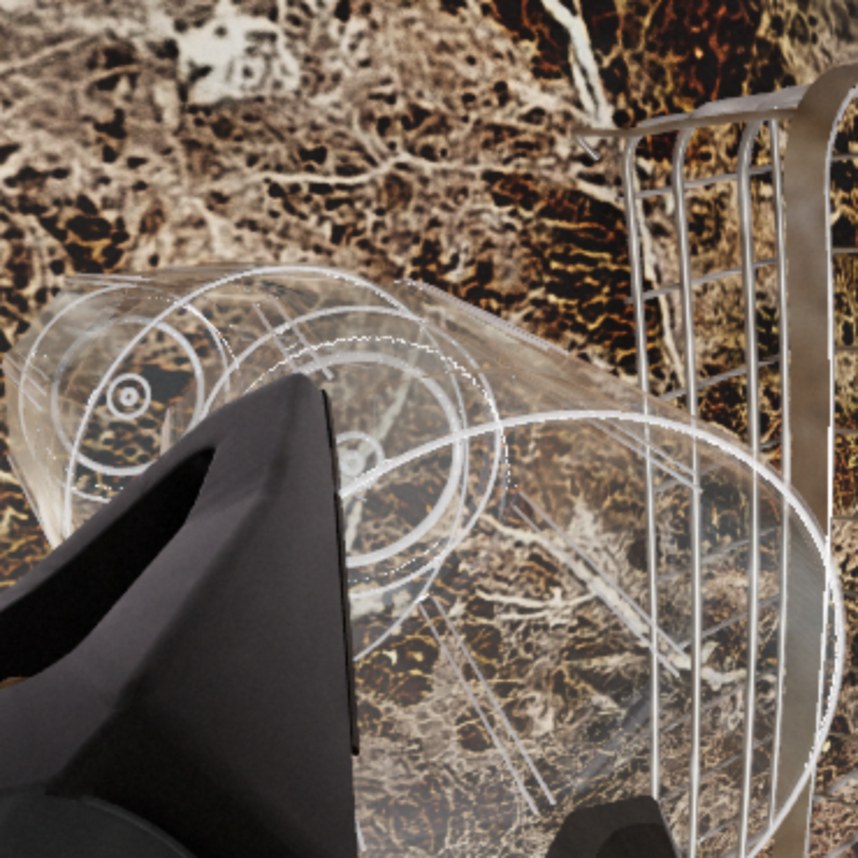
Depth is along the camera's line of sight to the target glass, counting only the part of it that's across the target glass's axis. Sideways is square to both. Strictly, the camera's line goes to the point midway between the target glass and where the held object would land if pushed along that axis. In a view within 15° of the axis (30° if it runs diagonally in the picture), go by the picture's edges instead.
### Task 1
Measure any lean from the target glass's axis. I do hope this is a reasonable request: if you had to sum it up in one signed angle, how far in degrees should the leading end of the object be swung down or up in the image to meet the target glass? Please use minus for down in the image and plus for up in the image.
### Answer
-14°

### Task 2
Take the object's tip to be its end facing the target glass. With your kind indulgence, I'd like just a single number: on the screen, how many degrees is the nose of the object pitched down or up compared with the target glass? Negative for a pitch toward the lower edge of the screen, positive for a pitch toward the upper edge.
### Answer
+14°

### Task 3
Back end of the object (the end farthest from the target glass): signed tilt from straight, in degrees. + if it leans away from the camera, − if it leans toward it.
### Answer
-10°

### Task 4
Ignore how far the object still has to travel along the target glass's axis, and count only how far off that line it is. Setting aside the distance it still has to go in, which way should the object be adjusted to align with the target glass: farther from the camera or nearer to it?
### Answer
Nearer

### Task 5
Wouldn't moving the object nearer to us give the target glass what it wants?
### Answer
Yes

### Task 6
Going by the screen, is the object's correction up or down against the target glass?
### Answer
The correction is down on the screen.
